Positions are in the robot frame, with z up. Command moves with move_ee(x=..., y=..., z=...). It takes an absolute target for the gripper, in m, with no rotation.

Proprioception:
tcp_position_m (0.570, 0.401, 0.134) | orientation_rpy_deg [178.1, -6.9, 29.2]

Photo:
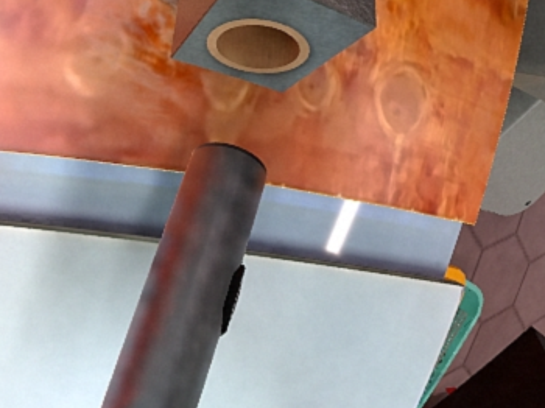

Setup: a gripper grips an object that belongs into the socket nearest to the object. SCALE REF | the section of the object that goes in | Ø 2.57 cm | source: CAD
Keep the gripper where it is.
move_ee(x=0.570, y=0.401, z=0.134)
